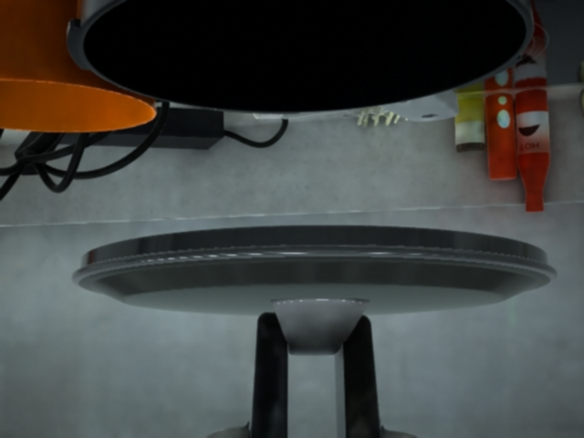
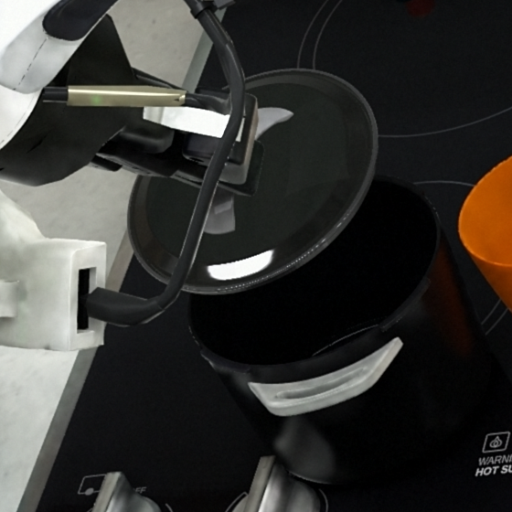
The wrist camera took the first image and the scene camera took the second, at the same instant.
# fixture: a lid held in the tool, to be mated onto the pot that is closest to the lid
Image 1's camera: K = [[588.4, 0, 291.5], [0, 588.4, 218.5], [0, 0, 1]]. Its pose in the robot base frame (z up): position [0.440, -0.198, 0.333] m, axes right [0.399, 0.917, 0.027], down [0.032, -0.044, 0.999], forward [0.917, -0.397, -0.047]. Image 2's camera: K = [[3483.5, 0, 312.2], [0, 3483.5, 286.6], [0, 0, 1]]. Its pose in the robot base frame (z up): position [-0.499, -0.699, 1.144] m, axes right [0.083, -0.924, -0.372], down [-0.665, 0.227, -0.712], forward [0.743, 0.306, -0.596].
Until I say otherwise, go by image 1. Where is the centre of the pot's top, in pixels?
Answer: (303, 64)
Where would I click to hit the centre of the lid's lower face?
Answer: (311, 270)
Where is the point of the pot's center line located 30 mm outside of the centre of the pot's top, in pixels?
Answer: (306, 176)
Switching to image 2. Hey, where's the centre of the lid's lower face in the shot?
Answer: (255, 184)
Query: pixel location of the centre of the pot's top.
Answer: (312, 269)
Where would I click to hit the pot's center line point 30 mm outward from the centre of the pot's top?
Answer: (285, 217)
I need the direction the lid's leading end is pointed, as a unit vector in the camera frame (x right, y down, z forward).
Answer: [0.42, 0.58, 0.70]
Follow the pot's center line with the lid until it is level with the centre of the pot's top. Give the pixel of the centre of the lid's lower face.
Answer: (305, 280)
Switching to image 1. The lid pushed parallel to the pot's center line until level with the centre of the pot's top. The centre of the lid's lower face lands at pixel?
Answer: (305, 56)
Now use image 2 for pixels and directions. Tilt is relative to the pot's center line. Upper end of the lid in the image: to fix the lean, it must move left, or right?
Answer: right
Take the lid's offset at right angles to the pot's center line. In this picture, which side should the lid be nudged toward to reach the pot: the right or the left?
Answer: It should be nudged toward the right.
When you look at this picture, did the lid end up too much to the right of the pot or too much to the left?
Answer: left
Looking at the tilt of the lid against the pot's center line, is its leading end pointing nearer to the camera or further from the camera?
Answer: Further
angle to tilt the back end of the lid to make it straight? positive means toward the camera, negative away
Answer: -8°
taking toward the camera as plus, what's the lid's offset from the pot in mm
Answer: +4.0 mm
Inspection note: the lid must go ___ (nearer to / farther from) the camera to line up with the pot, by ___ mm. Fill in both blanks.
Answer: Farther from, 4.0 mm
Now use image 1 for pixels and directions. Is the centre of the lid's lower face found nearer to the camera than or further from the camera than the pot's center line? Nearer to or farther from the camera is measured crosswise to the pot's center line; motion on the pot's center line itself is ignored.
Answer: Nearer
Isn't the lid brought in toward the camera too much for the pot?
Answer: Yes
